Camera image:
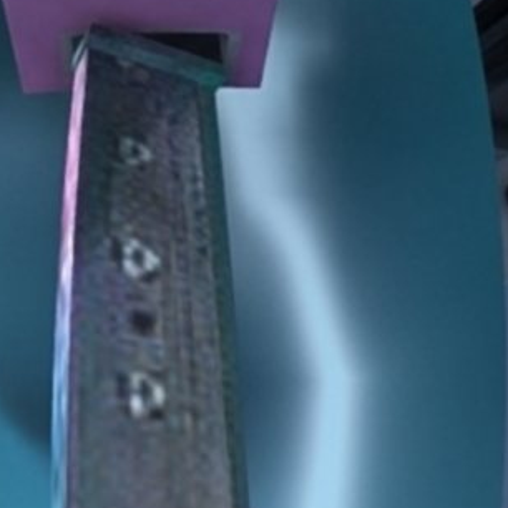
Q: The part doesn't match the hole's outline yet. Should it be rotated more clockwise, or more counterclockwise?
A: It should be rotated more counterclockwise.
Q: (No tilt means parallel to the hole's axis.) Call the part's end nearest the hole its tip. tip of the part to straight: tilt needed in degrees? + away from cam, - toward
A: -1.6°
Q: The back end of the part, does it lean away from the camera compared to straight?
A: No
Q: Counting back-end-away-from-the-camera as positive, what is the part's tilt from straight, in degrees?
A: -1.6 degrees
